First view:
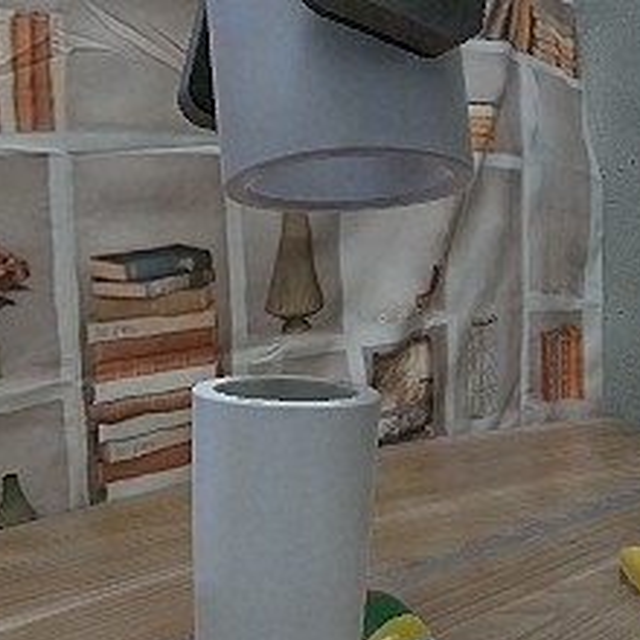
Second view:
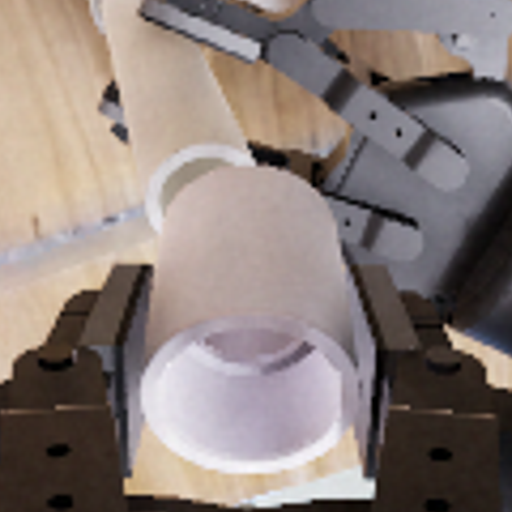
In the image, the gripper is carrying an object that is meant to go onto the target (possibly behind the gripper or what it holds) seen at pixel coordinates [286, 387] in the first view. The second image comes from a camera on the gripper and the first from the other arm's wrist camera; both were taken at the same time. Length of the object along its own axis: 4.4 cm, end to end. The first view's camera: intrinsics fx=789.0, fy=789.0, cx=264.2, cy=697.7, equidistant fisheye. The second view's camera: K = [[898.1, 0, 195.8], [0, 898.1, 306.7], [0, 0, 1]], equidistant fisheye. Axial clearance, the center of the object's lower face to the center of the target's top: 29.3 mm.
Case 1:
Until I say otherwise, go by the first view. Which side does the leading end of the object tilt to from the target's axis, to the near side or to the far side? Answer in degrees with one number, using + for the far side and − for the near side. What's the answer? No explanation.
-10
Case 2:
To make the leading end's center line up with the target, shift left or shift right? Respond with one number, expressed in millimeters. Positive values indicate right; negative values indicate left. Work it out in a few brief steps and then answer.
Leading end at [349, 186], target at [286, 387]
Gap along the axis ≈ 29.3 mm
Pushed straight on, it lands at [342, 389]
Its miss has a component of 56.0 px right
Scale that way ≈ 7.07 px/mm
Offset = 56.0 / 7.07 = 7.9 mm
Answer: -7.9
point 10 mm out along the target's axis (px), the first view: [287, 318]
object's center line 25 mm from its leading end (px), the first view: [333, 29]
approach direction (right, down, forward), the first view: [-0.01, 0.85, 0.53]
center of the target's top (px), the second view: [205, 199]
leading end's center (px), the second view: [248, 241]
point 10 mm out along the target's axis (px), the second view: [213, 222]
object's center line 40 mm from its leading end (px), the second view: [250, 384]
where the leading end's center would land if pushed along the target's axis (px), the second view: [221, 169]
